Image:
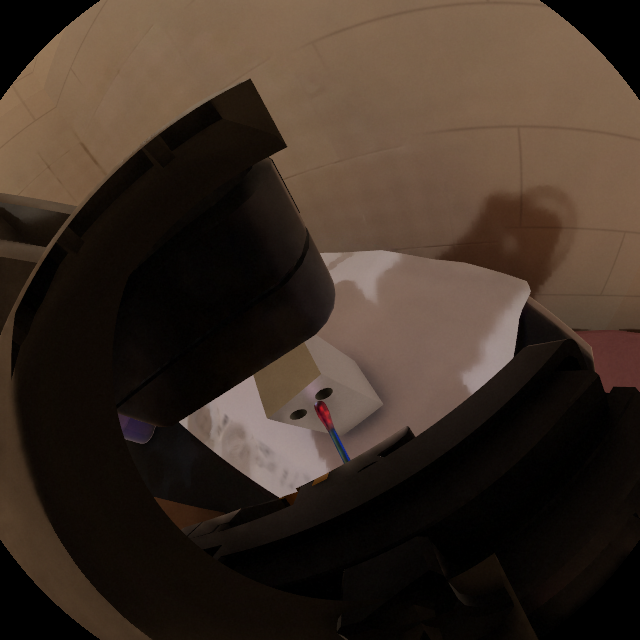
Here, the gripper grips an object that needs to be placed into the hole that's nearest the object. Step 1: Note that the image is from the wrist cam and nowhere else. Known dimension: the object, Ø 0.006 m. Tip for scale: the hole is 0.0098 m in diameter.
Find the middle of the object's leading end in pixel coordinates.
(317, 401)

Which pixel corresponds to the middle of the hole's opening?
(324, 394)

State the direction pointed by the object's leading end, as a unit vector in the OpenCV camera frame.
[-0.37, -0.58, 0.72]

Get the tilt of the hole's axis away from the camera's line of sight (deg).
59

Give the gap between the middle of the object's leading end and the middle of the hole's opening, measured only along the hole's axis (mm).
1.2

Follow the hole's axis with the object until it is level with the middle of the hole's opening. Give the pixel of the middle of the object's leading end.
(317, 400)

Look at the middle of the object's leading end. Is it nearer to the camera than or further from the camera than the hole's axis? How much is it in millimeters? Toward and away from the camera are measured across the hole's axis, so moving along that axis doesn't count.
2.4 mm further

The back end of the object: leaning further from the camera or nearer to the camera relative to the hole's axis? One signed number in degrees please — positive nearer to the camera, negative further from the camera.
1
